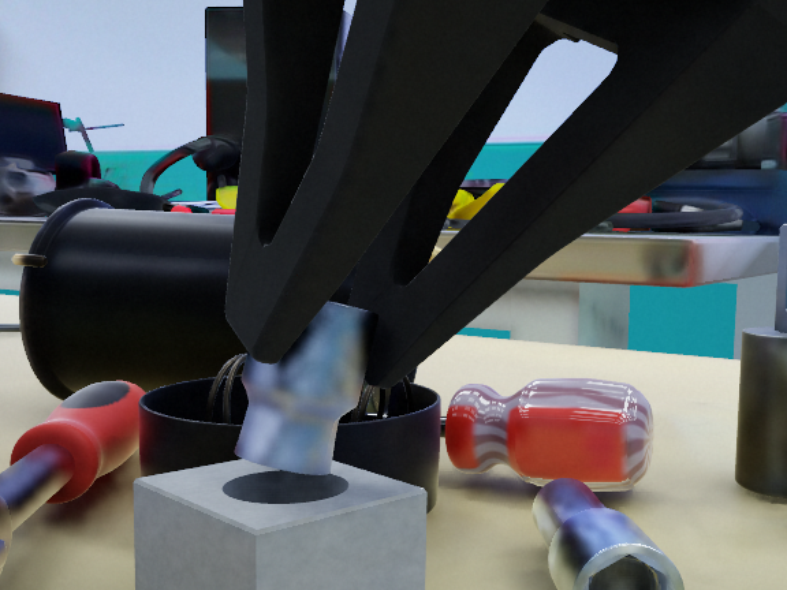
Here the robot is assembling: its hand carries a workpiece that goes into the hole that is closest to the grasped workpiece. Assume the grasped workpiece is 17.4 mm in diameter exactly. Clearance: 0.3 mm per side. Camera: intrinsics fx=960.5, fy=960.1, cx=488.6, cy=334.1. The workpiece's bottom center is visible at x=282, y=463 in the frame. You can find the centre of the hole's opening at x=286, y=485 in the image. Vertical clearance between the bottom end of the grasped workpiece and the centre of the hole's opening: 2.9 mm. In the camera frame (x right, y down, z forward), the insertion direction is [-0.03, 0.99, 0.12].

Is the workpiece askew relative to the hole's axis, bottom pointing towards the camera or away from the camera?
Towards
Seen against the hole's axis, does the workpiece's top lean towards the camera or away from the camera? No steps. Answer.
Away
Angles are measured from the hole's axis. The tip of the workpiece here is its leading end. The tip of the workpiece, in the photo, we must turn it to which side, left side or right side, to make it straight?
right
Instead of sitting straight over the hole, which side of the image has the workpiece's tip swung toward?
Left
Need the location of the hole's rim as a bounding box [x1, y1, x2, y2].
[222, 470, 349, 504]
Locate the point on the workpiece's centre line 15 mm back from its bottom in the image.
x=306, y=364
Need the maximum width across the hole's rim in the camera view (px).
127
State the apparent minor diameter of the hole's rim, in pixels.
34
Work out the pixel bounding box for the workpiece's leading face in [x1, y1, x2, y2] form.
[234, 451, 329, 475]
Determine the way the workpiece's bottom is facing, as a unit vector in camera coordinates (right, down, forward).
[-0.23, 0.97, -0.04]
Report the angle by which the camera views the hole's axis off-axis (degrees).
74
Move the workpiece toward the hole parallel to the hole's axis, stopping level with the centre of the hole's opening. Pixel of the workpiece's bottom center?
x=282, y=482
